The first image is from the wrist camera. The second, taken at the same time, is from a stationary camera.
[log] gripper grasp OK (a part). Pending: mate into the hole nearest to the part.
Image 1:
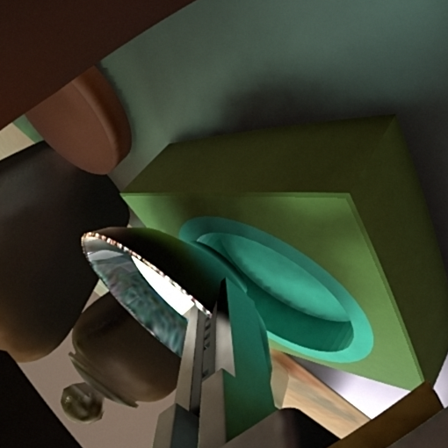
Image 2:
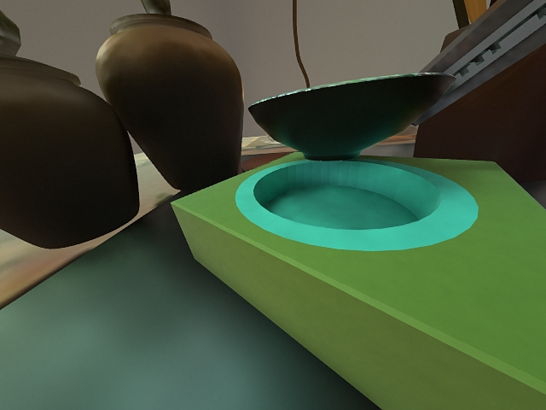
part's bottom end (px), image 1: (215, 268)
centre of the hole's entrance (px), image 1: (270, 298)
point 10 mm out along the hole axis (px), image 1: (256, 318)
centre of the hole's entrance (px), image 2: (332, 181)
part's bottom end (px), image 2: (330, 155)
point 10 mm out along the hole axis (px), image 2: (334, 159)
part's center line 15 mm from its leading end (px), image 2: (332, 126)
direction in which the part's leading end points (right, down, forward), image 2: [0.09, 0.90, 0.42]
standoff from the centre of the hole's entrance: 5.9 mm
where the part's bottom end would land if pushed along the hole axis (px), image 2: (329, 166)
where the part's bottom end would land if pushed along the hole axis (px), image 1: (224, 257)
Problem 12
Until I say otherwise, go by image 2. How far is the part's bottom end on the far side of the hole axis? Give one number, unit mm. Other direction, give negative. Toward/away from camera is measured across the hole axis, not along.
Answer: 24.4
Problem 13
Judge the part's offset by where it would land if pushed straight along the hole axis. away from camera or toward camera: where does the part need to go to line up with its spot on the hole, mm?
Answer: toward camera, 24.4 mm
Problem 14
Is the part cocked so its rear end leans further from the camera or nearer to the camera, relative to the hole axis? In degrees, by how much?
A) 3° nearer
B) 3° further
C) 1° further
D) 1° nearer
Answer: B
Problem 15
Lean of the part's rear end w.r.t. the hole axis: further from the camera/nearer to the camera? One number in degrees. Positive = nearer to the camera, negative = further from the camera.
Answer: -3
